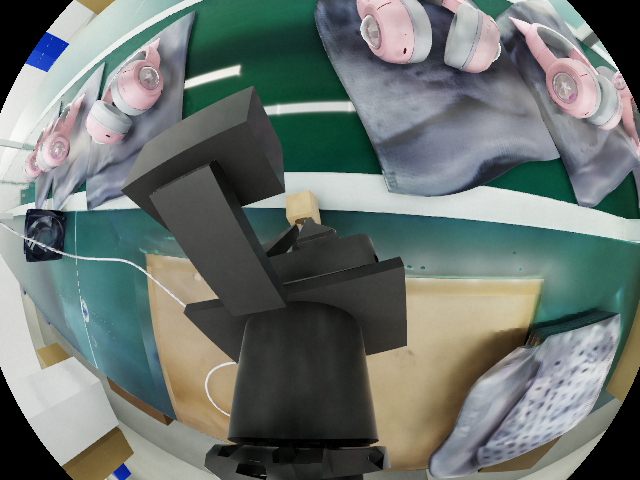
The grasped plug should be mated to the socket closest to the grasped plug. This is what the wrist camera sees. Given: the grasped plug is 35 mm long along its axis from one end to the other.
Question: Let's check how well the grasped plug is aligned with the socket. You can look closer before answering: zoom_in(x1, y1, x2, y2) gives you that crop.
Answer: zoom_in(250, 170, 350, 270)
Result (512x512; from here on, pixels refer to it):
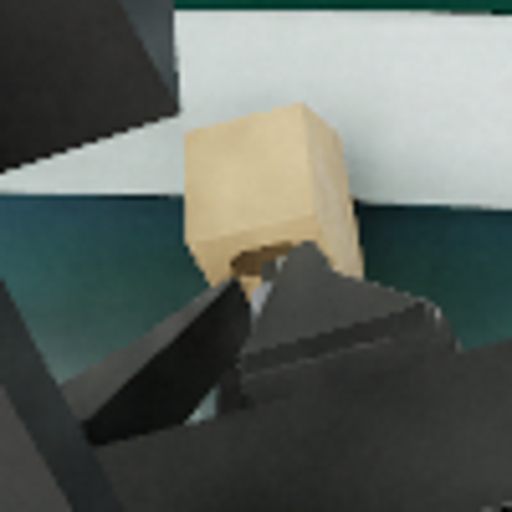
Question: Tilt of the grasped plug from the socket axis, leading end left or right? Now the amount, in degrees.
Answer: 0°
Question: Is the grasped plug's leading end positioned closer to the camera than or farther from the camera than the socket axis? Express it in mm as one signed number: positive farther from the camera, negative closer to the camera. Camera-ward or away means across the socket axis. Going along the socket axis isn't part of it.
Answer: -4
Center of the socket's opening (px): (267, 259)
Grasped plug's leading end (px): (283, 262)
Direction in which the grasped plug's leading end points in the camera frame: [-0.11, -0.76, 0.64]
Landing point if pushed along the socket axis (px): (282, 245)
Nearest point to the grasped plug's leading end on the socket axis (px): (269, 276)
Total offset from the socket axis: 4 mm
